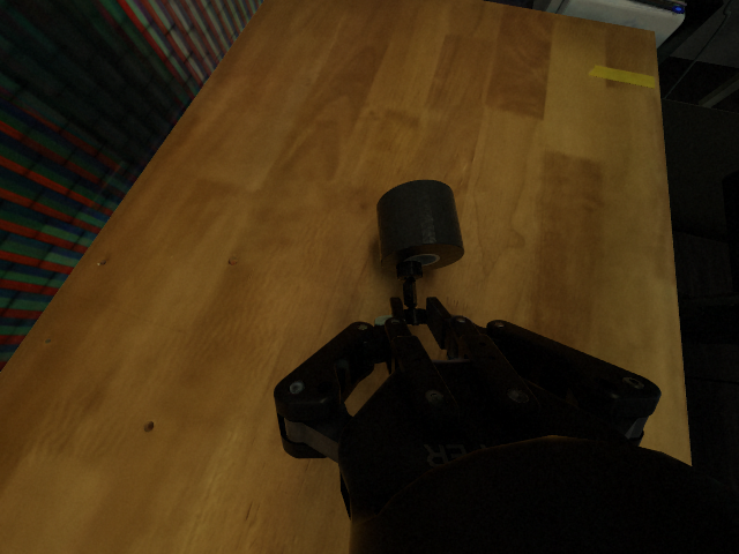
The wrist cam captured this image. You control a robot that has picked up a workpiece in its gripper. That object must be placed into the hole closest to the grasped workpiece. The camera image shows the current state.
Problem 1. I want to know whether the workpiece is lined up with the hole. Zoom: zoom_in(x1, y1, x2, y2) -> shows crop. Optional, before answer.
zoom_in(350, 220, 470, 340)
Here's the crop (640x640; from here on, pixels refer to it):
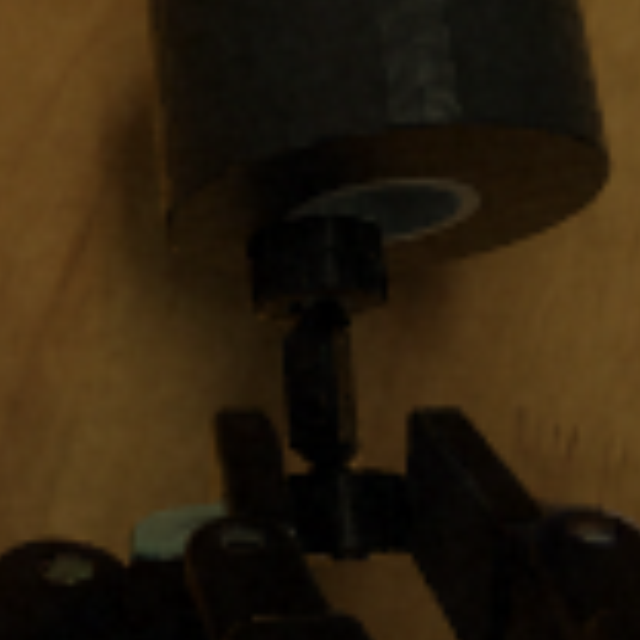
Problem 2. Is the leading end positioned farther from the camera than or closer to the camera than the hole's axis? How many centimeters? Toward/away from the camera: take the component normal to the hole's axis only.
Unclear from this view: probably between 0.7 cm closer and 0.6 cm farther. I'd look again from closer, or from another side.
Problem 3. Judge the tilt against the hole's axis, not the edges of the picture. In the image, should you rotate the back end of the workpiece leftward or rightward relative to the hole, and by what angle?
Rightward, 2°
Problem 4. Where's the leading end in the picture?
(313, 235)
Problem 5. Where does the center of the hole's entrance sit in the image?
(380, 215)
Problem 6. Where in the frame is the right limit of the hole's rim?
(461, 204)
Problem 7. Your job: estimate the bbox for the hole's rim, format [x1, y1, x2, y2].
[300, 185, 461, 240]
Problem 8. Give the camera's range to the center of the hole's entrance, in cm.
18.1 cm
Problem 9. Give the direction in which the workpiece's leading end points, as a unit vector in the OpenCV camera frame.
[-0.03, -0.96, 0.28]
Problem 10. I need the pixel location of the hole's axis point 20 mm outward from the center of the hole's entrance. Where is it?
(397, 343)
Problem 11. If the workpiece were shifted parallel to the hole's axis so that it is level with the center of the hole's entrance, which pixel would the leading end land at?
(312, 227)
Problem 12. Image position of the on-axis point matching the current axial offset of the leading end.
(381, 223)
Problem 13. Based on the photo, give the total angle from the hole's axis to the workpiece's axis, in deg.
2 deg
